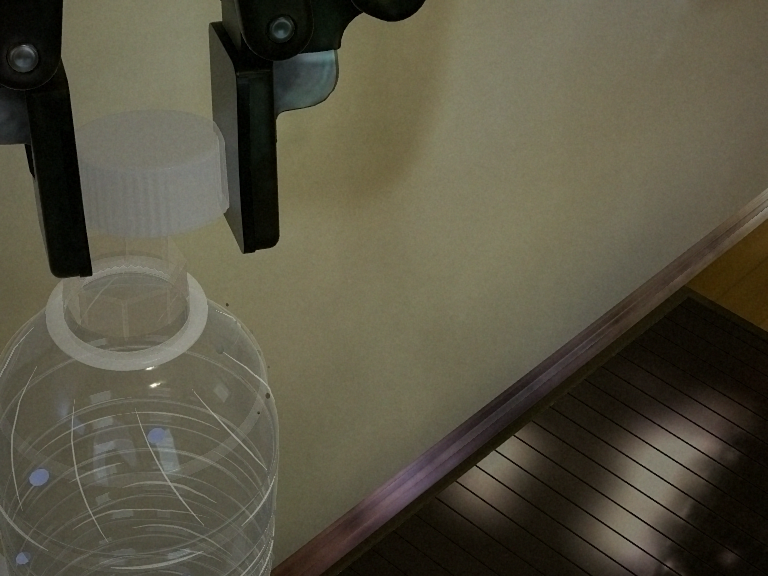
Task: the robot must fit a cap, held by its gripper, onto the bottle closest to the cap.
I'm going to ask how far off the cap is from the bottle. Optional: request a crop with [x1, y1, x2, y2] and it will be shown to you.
[0, 100, 300, 400]
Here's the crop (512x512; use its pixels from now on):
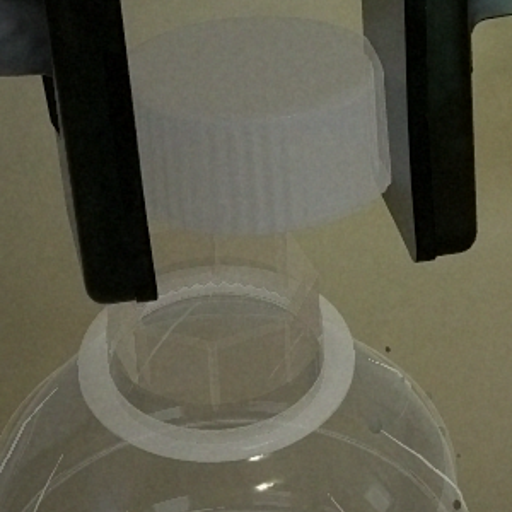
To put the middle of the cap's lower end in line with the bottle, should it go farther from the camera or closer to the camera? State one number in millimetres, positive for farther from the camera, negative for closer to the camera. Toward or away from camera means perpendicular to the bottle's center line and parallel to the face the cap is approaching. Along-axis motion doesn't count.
1.7
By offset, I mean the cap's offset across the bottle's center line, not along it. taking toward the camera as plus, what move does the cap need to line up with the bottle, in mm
-1.7 mm
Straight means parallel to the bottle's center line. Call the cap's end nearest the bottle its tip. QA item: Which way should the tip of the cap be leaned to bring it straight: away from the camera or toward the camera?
The tip should be leaned 15° away from the camera.
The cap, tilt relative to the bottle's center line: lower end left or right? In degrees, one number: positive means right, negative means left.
2
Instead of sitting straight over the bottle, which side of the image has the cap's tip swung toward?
Right
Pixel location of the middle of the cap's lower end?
(259,176)
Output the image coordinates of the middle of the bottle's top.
(212,277)
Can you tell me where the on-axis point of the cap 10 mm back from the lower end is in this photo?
(252,91)
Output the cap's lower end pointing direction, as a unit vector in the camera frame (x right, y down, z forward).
[-0.01, 0.87, 0.49]
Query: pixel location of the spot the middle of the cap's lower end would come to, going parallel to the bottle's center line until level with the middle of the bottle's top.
(264,284)
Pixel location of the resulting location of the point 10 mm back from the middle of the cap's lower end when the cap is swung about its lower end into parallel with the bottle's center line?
(256,103)
